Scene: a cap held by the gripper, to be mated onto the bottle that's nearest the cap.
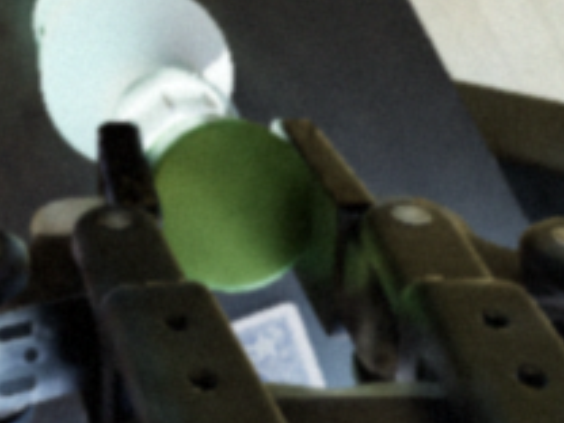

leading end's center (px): (213, 192)
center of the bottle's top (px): (191, 162)
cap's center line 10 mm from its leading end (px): (224, 200)
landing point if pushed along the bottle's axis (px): (206, 181)
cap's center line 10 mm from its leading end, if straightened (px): (227, 214)

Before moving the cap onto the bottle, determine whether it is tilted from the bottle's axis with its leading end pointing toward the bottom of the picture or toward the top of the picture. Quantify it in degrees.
down, 12.7°

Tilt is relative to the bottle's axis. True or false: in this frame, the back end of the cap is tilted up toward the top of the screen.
True

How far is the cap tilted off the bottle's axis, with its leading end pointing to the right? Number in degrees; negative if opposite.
2.7

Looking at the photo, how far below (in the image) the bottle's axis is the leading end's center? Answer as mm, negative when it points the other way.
3.6

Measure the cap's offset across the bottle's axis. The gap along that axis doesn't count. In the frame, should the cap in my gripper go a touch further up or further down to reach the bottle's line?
up
